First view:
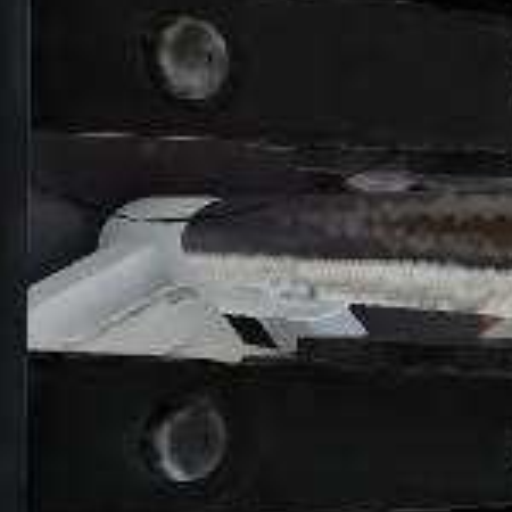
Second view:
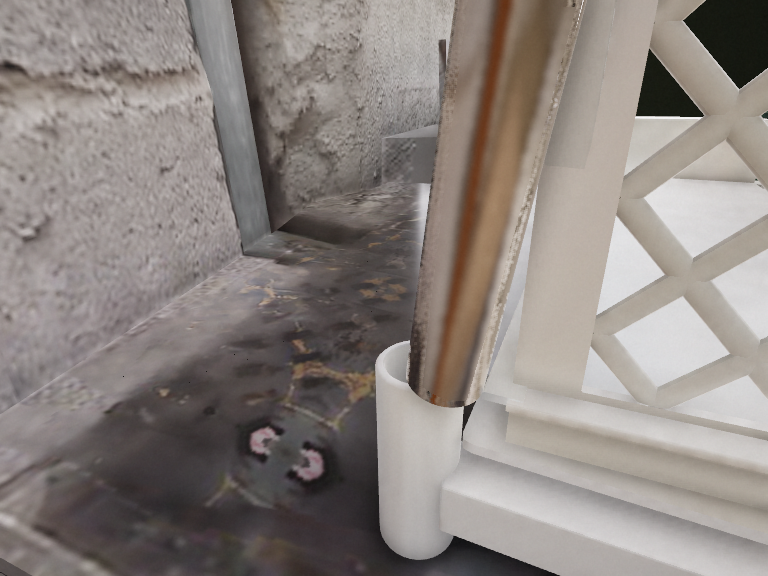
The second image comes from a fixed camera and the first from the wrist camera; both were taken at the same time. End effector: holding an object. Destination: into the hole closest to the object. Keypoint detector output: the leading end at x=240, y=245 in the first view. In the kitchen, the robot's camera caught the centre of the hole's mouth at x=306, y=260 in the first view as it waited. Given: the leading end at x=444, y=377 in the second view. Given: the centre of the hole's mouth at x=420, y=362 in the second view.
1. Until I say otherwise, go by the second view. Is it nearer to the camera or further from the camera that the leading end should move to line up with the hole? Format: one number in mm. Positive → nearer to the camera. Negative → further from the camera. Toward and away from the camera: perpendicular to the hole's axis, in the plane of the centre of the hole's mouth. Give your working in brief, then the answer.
The second view: leading end at x=444, y=377, hole at x=420, y=362
The first view: leading end at x=240, y=245, hole at x=306, y=260
Let g be the gap along the axis, d the offset away from the second view's camera, and s the offset to the right in the second view
s ≈ 5.2 mm
In the second view it looks -2.9 mm out along the axis: 0.83 g + 0.55 d - 0.02 s = -2.9
In the first view it looks -1.9 mm across the axis (down is positive): 0.6 d + 0.8 s = -1.9
Solving: g = 3.3 mm, d = -10.1 mm
Answer: -10.1

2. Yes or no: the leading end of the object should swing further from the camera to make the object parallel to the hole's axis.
no

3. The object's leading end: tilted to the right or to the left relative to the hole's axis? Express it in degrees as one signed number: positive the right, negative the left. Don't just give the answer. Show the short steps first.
Leading end at x=444, y=377
50 mm back along its center line: x=496, y=116
If it were straight, that would be at x=457, y=108
The difference has a component of 35.4 px to the right
At about 6.93 px/mm, that's 35.4 / 6.93 = 5.1 mm
Its tail end leans asin(5.1 / 50) = 6° that way, so its leading end points to the left
Answer: -6
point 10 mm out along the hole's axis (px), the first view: x=335, y=261
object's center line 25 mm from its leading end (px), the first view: x=284, y=246
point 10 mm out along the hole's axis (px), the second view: x=421, y=322
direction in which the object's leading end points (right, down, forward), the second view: [-0.07, 0.84, 0.54]
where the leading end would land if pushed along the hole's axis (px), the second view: x=444, y=390
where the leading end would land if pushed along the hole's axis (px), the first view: x=231, y=244
